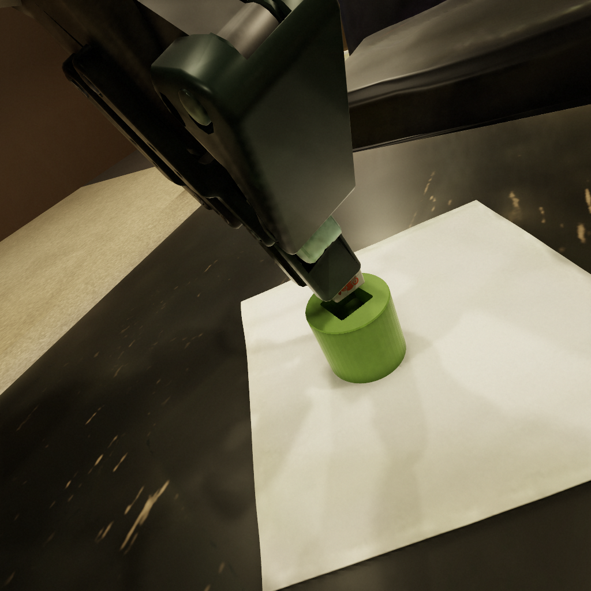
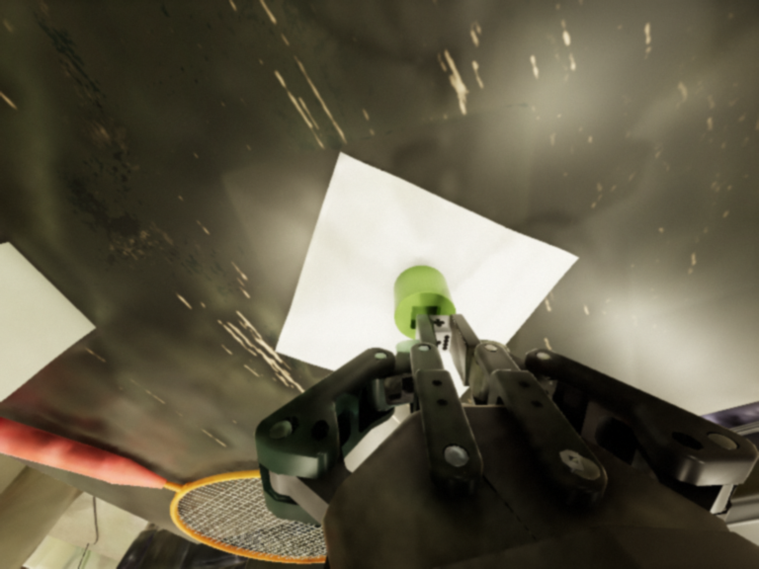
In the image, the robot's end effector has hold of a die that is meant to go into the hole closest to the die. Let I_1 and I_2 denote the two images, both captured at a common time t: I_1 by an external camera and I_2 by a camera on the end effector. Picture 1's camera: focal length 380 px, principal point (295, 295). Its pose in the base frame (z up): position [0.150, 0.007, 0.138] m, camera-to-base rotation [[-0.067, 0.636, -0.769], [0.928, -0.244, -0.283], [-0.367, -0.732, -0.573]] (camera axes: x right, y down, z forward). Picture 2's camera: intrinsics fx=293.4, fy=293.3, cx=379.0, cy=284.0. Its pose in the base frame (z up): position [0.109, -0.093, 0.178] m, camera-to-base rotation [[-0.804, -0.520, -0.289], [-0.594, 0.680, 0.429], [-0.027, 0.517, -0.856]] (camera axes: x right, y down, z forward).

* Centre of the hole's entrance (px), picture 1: (345, 300)
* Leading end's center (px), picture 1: (341, 287)
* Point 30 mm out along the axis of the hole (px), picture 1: (322, 243)
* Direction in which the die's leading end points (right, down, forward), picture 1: [0.38, 0.73, 0.57]
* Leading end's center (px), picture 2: (434, 324)
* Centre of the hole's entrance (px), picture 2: (425, 318)
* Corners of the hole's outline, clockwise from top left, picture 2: (412, 305), (441, 306), (437, 329), (410, 328)
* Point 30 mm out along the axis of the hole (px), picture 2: (431, 353)
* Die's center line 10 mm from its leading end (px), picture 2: (437, 335)
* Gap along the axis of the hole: 2.6 mm
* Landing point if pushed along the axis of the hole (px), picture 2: (434, 322)
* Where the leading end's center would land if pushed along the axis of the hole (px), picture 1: (343, 291)

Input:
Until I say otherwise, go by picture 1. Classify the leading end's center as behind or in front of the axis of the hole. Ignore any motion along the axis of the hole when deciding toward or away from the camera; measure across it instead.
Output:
Behind

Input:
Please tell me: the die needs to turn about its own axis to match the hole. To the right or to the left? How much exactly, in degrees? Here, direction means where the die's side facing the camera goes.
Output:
Right, 1°

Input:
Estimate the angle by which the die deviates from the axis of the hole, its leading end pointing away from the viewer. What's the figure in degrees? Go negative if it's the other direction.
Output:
0

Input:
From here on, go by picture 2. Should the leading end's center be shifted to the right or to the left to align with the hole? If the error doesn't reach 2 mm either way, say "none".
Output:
Left

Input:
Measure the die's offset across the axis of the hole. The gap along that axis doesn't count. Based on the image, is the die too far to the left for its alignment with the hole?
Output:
No
